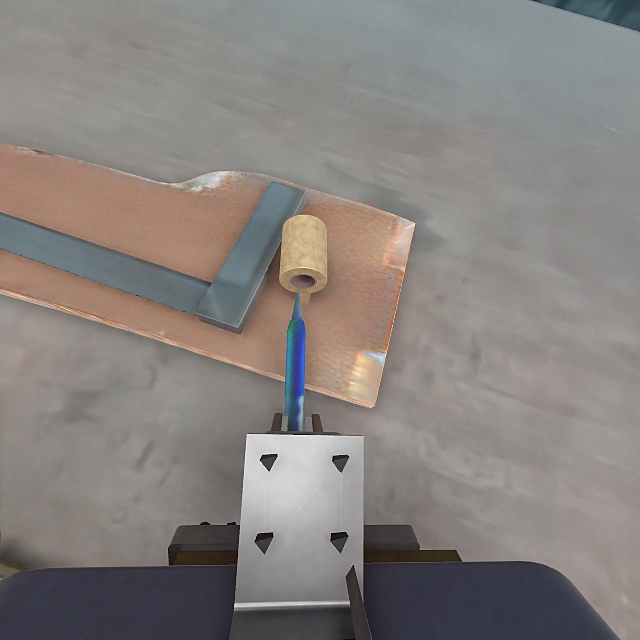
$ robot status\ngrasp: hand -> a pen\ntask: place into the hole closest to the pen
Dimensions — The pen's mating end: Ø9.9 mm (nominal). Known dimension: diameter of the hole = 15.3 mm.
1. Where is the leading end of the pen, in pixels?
(297, 292)

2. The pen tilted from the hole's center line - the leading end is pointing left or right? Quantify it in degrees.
0°

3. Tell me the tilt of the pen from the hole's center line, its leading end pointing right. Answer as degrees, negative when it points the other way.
0

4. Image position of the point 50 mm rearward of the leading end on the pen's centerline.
(295, 373)

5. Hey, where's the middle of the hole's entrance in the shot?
(303, 281)

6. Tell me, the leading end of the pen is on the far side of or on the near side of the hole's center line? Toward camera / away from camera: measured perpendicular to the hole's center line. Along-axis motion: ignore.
near side

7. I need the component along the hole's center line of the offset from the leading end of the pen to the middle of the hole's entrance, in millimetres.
10.0 mm

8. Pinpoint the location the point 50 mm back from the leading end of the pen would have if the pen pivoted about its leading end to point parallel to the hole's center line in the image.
(294, 370)

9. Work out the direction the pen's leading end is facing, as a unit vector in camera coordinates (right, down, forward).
[0.01, -0.97, 0.23]

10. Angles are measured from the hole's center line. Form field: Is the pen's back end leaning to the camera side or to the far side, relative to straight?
The back end leans 12° to the far side.

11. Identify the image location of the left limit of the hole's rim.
(291, 281)
